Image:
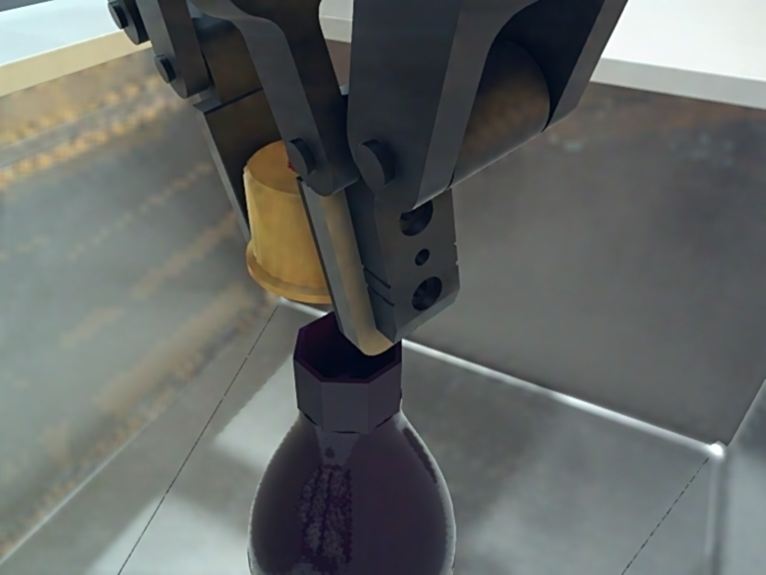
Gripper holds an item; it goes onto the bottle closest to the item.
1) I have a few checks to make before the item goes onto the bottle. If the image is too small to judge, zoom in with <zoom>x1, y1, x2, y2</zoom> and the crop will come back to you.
<zoom>190, 160, 510, 480</zoom>
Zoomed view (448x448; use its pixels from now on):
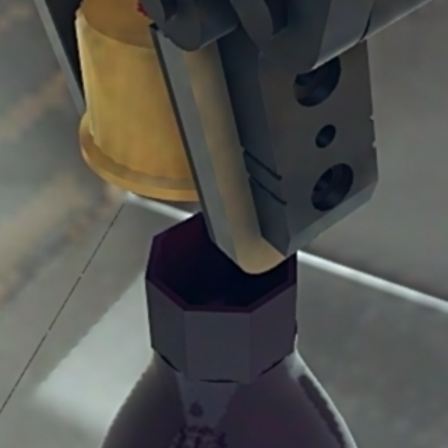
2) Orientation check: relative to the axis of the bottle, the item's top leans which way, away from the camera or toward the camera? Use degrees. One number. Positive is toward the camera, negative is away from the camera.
-2
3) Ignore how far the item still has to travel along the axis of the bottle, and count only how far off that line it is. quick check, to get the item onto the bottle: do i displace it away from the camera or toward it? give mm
away from the camera, 1.7 mm
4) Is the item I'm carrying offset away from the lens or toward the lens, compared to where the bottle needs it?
It's offset toward the lens.
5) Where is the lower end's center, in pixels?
x=197, y=132
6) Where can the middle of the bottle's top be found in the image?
x=222, y=258
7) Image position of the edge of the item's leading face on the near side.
x=197, y=200
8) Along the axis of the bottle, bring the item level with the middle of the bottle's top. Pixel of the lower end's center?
x=202, y=266
